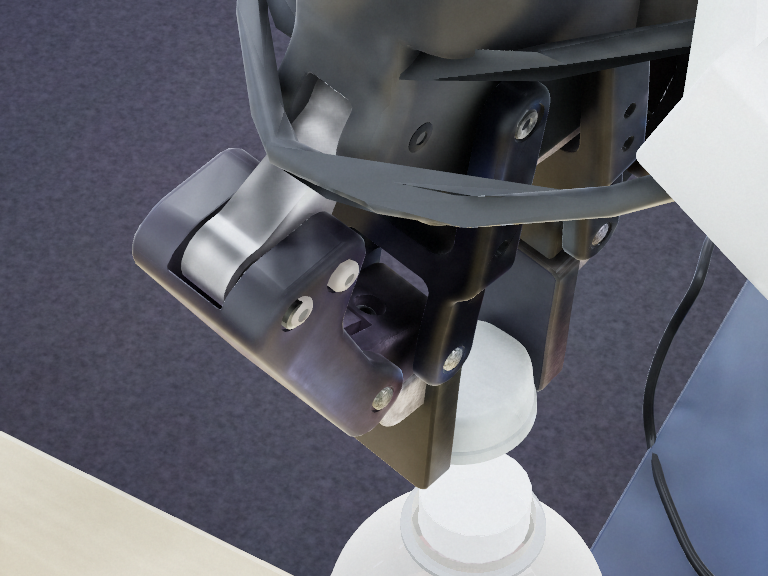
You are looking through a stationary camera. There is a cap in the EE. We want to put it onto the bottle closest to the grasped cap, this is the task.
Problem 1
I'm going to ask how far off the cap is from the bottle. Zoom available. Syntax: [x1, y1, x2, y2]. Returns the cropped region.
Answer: [330, 310, 590, 570]
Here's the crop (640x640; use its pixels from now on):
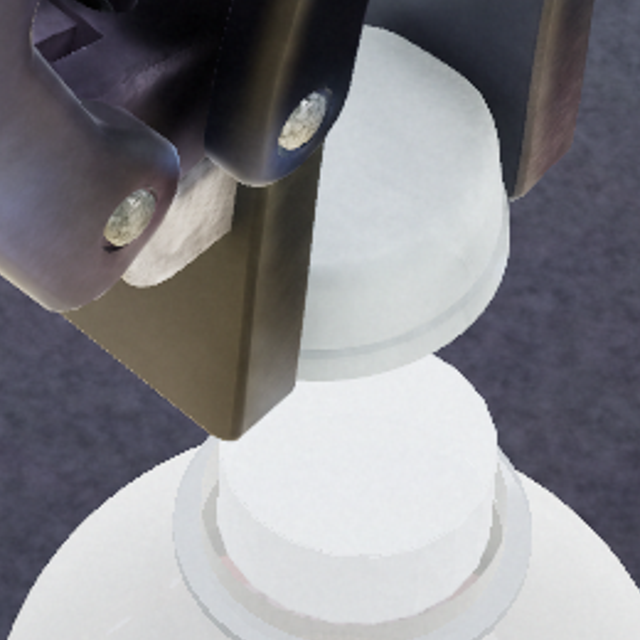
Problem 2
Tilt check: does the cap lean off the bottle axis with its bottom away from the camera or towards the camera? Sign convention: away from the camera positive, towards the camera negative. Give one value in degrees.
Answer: -1.9
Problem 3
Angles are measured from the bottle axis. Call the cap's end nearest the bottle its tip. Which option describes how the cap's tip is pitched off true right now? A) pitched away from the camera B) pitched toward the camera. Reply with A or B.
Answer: B
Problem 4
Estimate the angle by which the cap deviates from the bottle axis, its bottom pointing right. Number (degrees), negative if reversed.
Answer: 5.0
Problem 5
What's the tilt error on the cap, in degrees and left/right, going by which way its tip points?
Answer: 5.0° right
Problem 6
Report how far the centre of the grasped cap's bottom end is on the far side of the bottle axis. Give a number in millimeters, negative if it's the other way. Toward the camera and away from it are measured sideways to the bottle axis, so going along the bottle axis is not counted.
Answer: 1.7
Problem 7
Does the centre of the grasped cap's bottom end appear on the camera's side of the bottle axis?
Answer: No
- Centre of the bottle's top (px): (358, 442)
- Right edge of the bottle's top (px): (498, 452)
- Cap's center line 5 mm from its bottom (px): (323, 200)
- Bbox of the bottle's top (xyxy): [220, 334, 496, 555]
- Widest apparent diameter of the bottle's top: 278 px
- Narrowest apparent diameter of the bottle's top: 221 px
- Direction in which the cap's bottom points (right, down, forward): [0.07, 0.70, 0.71]
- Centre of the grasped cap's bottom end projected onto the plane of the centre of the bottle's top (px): (315, 423)
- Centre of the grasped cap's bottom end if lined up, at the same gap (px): (370, 263)
